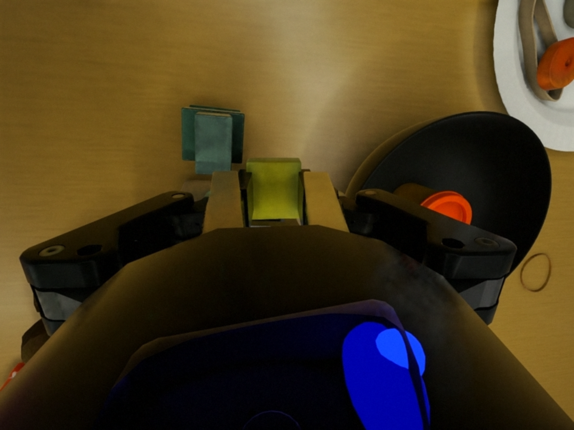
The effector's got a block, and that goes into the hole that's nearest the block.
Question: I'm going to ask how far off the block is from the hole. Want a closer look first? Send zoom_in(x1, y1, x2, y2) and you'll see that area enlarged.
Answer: zoom_in(200, 110, 340, 250)
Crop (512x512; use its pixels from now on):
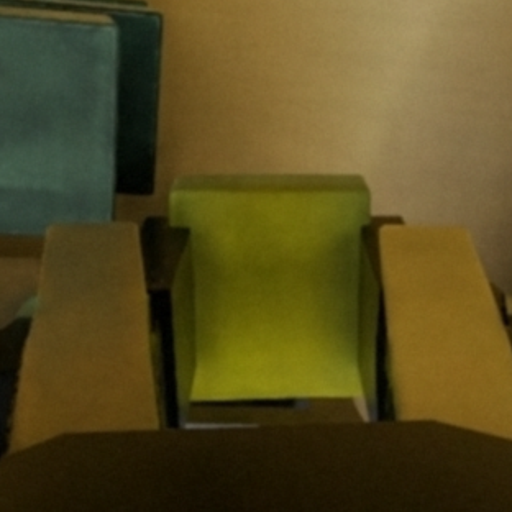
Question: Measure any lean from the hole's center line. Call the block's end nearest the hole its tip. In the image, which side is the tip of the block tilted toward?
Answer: Right
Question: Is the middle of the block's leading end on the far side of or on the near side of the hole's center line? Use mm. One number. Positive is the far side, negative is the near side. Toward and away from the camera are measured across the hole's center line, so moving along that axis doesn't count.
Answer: -10
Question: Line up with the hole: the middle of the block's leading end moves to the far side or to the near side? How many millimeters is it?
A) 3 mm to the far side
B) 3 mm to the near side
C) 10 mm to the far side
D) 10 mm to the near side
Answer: C
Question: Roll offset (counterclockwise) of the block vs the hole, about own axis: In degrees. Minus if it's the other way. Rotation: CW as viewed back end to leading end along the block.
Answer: -8
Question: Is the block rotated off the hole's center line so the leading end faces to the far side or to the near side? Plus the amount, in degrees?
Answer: 0°
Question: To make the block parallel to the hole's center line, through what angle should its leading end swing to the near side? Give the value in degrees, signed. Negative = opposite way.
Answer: 0
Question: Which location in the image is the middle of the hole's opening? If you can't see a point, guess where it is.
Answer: (208, 388)
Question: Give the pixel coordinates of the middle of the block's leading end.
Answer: (272, 388)
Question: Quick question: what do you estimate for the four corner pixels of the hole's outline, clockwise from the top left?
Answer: (108, 368), (297, 373), (312, 408), (108, 404)
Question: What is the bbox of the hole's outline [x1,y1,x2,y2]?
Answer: [108, 368, 312, 408]
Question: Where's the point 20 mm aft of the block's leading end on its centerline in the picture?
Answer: (270, 265)
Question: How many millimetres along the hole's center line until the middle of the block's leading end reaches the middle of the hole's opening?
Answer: 5 mm
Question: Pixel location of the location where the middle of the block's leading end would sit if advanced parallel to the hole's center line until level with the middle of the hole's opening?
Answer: (269, 416)
